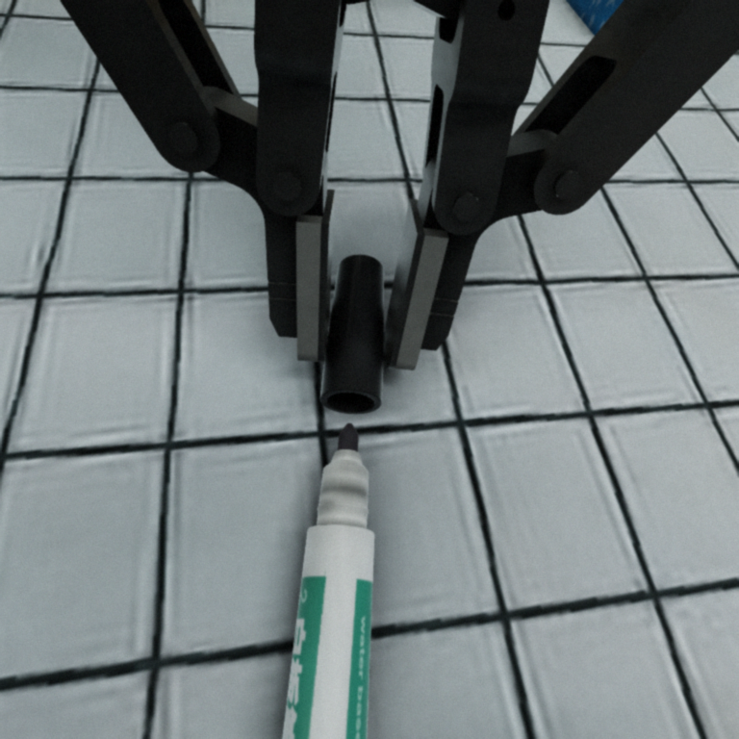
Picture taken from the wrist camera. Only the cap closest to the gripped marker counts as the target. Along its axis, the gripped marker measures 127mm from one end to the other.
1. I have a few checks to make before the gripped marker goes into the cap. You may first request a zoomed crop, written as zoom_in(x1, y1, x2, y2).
zoom_in(230, 360, 430, 560)
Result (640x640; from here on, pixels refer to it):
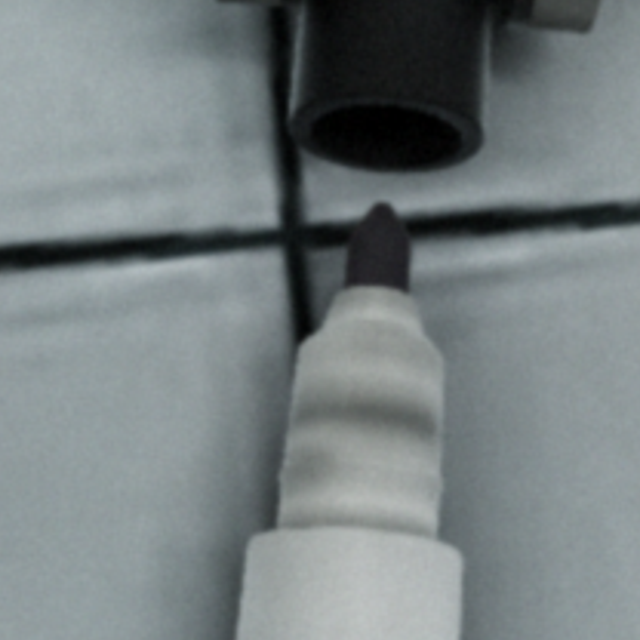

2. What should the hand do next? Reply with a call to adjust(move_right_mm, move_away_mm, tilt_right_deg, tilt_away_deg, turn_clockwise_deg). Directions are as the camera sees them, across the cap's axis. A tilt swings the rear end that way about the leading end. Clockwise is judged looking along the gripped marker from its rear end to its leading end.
adjust(-0.1, -0.3, 0, 3, 0)
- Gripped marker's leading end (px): (383, 204)
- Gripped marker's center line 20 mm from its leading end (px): (362, 462)
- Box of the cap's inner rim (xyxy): [310, 104, 462, 166]
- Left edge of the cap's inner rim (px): (309, 131)
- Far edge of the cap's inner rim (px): (384, 166)
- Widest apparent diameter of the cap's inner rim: 153 px
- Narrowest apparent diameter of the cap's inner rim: 61 px
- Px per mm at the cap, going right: 12.6
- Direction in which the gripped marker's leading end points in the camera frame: [0.05, -0.86, 0.51]

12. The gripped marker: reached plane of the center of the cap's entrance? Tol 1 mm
No
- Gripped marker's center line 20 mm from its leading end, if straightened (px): (363, 465)
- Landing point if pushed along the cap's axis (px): (387, 139)
